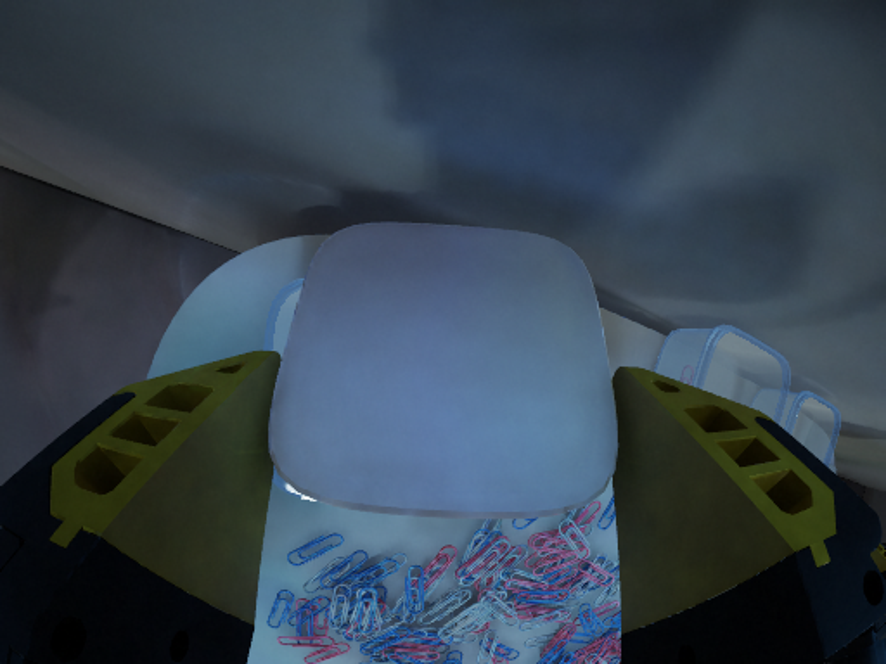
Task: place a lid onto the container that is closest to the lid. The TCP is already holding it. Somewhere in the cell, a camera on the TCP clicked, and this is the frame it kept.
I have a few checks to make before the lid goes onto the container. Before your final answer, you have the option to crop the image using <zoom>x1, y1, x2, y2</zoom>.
<zoom>190, 70, 740, 620</zoom>
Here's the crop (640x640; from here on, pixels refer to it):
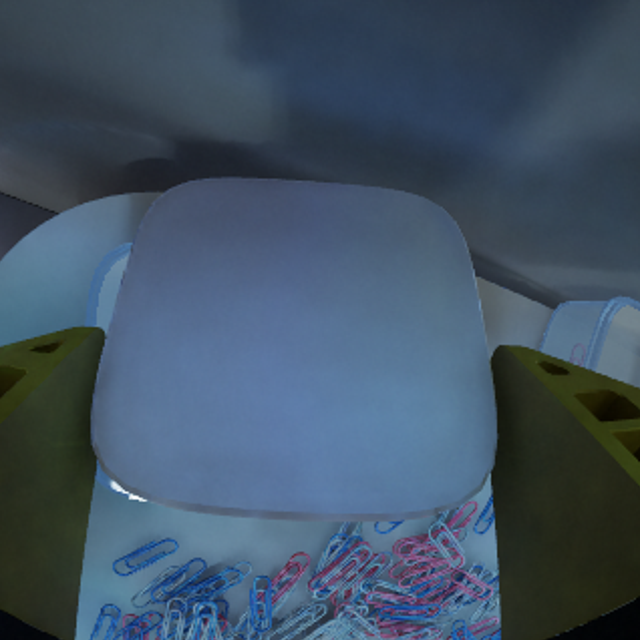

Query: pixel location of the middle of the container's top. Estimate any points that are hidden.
[215, 386]

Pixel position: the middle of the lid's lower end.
[300, 329]

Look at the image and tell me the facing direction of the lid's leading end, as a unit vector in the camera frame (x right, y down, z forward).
[-0.05, 0.52, 0.85]

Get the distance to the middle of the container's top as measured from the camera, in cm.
12.8 cm

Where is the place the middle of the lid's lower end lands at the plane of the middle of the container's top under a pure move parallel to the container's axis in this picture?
[284, 319]

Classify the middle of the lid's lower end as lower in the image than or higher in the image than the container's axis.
higher

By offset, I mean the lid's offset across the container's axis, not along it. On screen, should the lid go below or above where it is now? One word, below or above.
below

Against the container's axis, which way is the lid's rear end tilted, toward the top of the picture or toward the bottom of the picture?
up

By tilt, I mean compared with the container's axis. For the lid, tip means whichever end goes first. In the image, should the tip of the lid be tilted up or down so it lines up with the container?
up

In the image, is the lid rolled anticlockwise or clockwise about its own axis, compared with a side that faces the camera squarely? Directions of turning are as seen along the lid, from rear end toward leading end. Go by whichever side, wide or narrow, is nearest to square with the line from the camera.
anticlockwise
